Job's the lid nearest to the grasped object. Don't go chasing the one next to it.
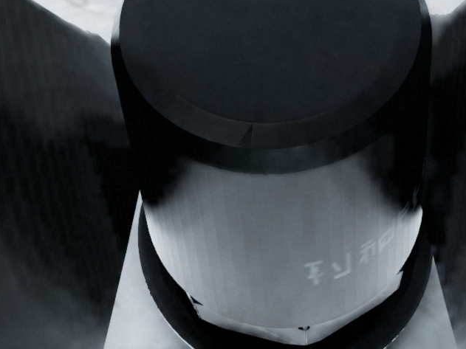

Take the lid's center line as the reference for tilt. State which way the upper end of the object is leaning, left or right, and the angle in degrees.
Left, 6 degrees
